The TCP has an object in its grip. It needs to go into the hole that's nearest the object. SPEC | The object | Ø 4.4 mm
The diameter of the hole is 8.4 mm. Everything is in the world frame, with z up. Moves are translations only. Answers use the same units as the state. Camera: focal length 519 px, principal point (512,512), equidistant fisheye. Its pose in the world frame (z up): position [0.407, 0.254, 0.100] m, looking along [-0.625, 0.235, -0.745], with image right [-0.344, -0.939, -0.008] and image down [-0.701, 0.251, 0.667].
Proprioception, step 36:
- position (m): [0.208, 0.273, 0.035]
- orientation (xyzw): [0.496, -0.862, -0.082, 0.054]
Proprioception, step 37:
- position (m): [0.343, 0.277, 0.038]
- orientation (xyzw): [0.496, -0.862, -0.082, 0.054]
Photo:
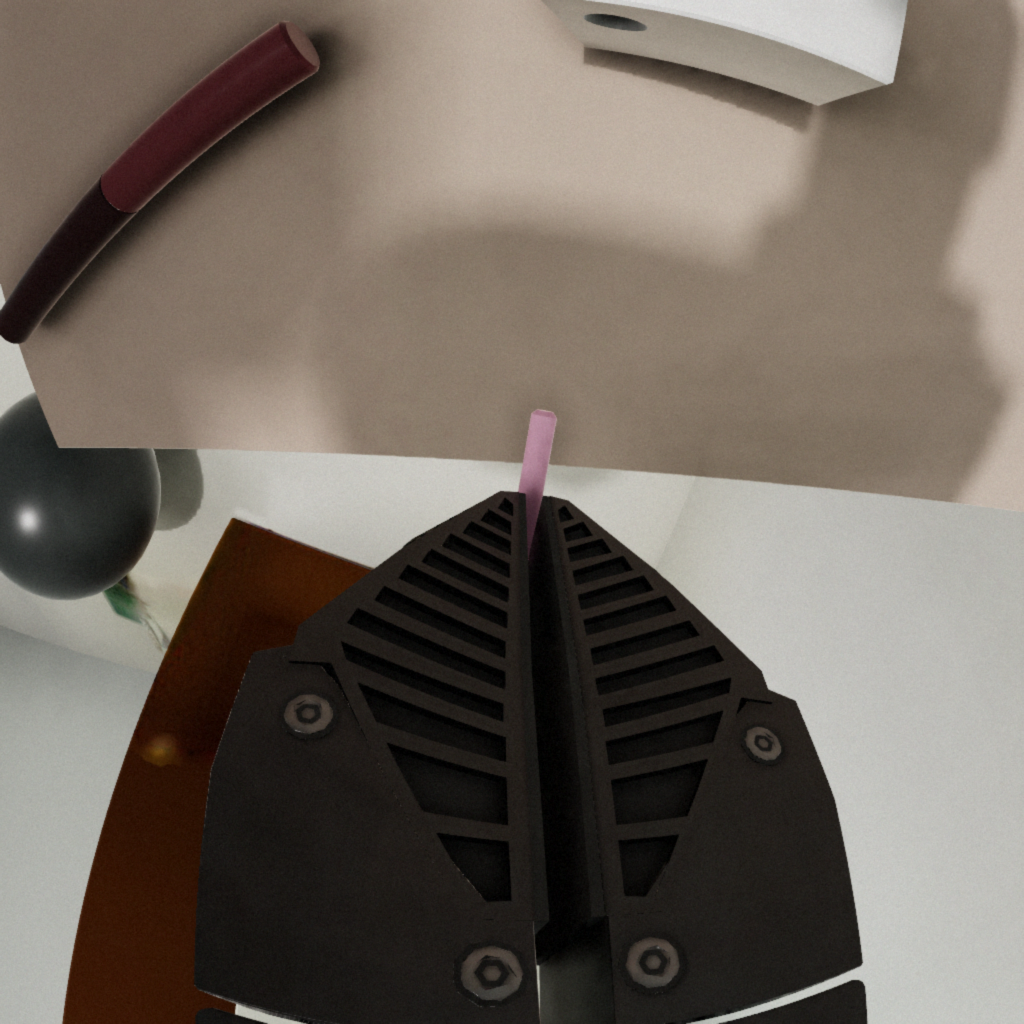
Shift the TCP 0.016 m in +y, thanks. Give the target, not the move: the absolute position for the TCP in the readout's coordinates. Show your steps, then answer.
Now at [0.343, 0.277, 0.038]
Move by [0.000, 0.016, 0.000]
x: 0.343 + 0.000 = 0.343
y: 0.277 + 0.016 = 0.293
z: 0.038 + 0.000 = 0.038
Answer: [0.343, 0.293, 0.038]
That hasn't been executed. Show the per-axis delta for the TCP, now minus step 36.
[0.135, 0.004, 0.003]
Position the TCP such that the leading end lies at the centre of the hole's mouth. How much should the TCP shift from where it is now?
[0.055, -0.029, 0.001]
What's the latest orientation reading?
[0.496, -0.862, -0.082, 0.054]
